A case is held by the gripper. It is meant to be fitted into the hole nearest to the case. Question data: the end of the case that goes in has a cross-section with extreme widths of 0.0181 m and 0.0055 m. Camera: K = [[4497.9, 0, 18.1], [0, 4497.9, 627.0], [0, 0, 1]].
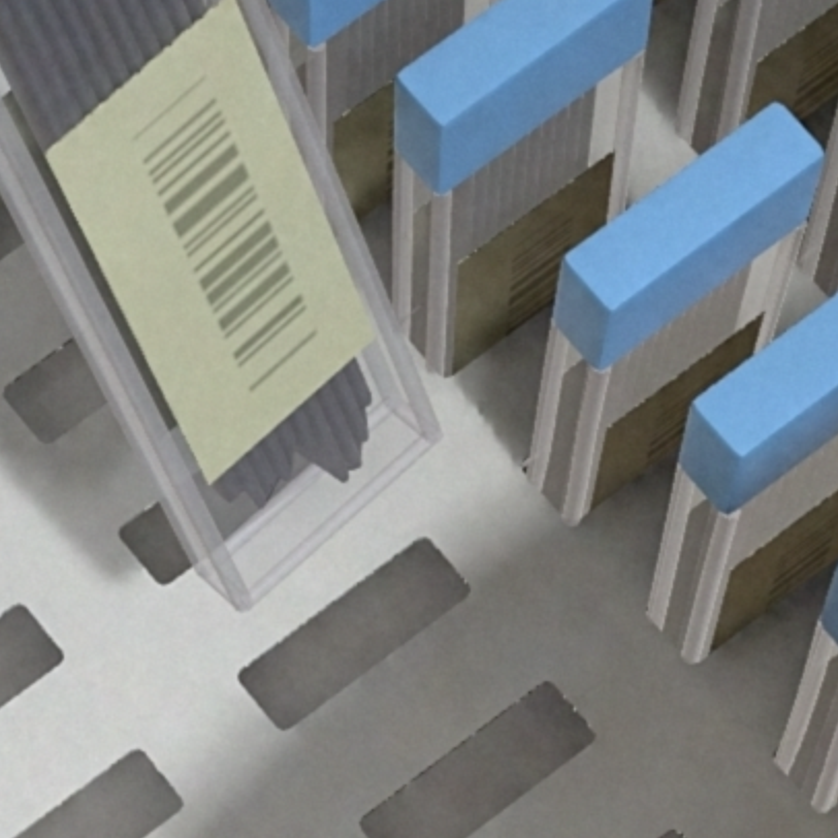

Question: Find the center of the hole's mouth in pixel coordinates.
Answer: [354, 633]
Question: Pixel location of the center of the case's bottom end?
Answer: [321, 507]
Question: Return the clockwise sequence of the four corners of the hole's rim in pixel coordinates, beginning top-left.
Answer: [231, 674], [424, 531], [476, 591], [282, 736]
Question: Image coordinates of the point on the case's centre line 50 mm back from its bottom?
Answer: [110, 49]
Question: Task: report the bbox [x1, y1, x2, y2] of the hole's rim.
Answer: [231, 531, 476, 736]
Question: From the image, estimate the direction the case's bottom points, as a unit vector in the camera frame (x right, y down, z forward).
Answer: [0.29, 0.49, 0.82]
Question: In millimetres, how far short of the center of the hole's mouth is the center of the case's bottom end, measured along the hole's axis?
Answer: 31.3 mm
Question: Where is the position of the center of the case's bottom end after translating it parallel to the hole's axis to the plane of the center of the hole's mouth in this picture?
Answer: [320, 664]
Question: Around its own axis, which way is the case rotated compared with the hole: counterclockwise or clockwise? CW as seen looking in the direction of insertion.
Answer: Counterclockwise
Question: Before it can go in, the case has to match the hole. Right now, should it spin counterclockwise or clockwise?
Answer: clockwise
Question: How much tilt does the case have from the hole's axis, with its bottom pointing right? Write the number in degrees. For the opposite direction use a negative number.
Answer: 14
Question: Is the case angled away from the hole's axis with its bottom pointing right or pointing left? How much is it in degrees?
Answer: Right, 14 degrees
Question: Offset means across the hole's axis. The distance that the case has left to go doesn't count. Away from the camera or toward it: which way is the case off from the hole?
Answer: toward
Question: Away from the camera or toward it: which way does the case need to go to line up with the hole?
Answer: away
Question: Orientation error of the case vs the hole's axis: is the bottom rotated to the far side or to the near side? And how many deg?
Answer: Near side, 10 degrees
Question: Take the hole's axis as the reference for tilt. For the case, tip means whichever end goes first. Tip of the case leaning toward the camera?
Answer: Yes
